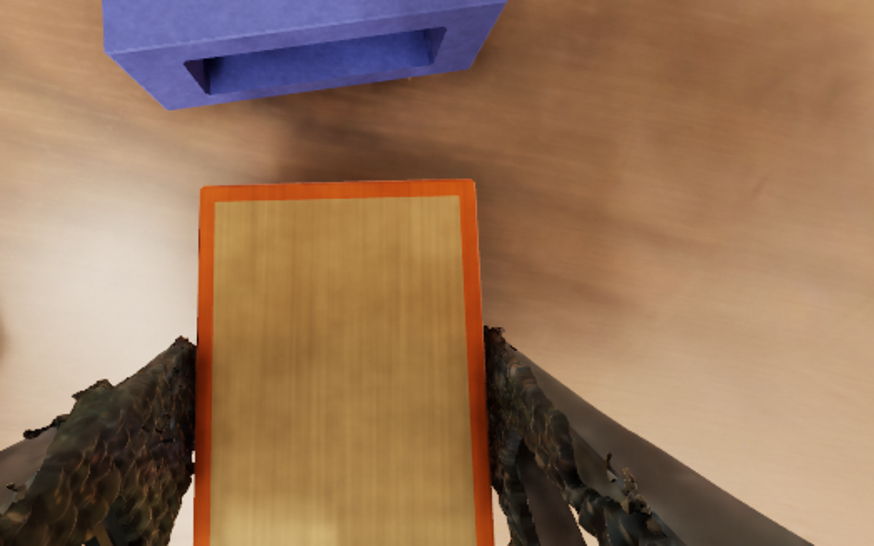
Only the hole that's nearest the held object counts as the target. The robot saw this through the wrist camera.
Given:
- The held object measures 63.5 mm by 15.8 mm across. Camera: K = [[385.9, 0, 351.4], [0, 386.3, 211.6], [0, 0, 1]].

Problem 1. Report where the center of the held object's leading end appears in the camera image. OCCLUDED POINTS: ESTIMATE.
(337, 186)

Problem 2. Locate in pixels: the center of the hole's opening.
(318, 63)

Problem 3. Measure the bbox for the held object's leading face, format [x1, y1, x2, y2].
[197, 177, 476, 194]

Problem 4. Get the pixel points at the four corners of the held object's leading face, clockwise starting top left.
(197, 184), (476, 177), (458, 188), (222, 194)

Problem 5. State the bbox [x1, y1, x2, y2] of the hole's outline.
[180, 25, 448, 95]

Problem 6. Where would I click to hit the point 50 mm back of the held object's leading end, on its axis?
(341, 397)

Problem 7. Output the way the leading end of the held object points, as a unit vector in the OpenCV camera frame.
[-0.02, -0.99, 0.10]

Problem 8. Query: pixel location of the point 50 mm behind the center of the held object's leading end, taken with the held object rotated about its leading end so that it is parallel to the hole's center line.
(369, 400)

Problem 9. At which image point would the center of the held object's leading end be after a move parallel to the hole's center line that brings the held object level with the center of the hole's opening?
(319, 63)

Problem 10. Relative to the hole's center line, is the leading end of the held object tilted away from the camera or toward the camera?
Toward

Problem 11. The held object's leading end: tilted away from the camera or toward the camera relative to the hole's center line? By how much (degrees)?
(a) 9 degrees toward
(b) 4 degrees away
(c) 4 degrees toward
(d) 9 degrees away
c

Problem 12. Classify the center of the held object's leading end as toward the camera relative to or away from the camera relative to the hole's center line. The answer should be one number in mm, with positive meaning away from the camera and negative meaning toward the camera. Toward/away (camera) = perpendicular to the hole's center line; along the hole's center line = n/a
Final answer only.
0

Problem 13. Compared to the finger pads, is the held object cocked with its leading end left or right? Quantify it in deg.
Left, 1 degree

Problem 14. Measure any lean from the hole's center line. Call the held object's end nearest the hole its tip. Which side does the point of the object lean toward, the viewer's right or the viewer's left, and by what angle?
The viewer's right, 7°

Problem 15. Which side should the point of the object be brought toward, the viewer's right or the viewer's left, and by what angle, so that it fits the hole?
The viewer's left, 7°

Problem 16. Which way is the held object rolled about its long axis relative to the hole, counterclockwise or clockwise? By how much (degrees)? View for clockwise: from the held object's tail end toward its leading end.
Counterclockwise, 2 degrees

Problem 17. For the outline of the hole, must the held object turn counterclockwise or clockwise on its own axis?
Clockwise
